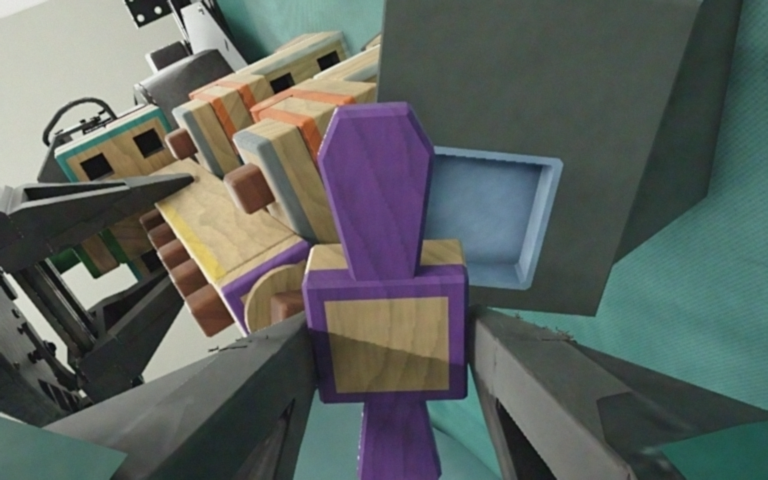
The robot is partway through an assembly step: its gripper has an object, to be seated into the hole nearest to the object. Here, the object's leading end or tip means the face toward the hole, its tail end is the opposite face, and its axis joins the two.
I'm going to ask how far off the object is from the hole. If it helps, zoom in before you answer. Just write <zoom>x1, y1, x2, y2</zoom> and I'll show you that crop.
<zoom>200, 10, 650, 460</zoom>
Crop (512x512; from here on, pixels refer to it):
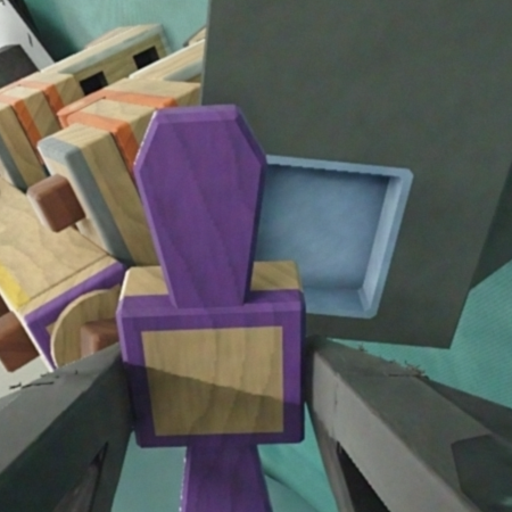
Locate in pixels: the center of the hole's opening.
x=309, y=240
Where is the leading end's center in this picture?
x=216, y=331
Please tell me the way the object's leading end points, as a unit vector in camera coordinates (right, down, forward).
[0.02, -0.50, 0.87]
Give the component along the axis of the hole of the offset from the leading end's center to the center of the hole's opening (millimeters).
24 mm
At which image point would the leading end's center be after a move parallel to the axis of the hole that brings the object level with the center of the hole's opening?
x=217, y=268
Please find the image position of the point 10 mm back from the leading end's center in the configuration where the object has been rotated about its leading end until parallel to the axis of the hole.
x=216, y=363
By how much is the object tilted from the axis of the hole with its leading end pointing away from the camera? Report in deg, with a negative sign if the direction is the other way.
0
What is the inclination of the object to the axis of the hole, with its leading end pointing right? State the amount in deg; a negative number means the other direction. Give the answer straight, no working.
0
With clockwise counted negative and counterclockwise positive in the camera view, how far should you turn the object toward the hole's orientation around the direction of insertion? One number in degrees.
-9°
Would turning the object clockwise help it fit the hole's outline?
Yes.
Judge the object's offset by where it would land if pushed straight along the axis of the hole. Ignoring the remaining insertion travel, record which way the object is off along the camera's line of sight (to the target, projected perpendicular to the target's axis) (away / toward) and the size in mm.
Away, 5 mm
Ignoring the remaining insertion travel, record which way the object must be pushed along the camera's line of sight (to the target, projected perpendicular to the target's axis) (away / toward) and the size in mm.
Toward, 5 mm
